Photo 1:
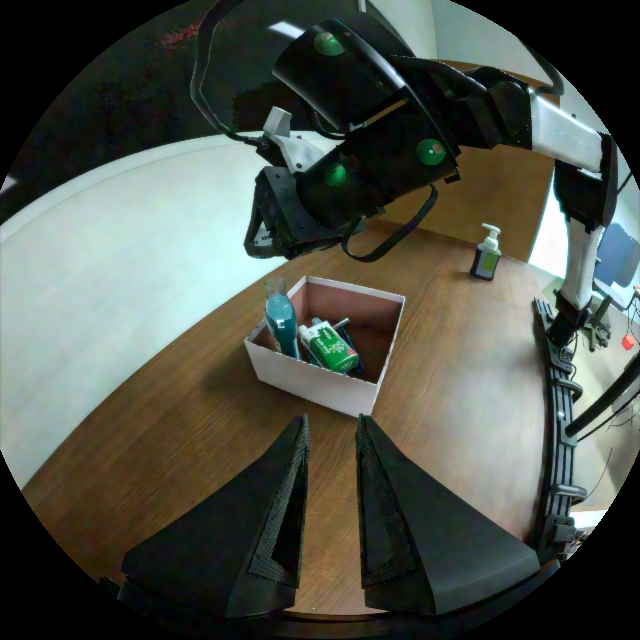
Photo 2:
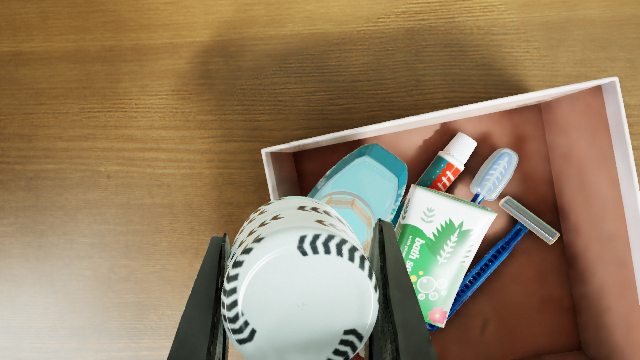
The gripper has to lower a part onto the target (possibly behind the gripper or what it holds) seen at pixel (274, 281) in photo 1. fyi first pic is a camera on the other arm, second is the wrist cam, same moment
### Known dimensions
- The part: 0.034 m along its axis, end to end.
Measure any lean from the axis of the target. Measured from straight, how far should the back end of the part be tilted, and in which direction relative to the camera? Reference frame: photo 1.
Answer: 5°, toward the camera

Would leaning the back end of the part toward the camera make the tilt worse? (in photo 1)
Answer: No

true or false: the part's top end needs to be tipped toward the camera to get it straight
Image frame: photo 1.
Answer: true

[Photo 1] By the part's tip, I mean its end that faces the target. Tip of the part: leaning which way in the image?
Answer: Left

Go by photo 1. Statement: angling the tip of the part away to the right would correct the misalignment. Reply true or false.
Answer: true

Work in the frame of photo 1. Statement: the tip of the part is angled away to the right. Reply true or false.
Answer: false

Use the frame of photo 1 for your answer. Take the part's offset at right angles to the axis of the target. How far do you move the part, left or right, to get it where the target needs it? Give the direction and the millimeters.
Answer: 9.1 mm right

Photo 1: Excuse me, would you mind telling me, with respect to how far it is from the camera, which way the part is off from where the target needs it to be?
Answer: Too near the camera
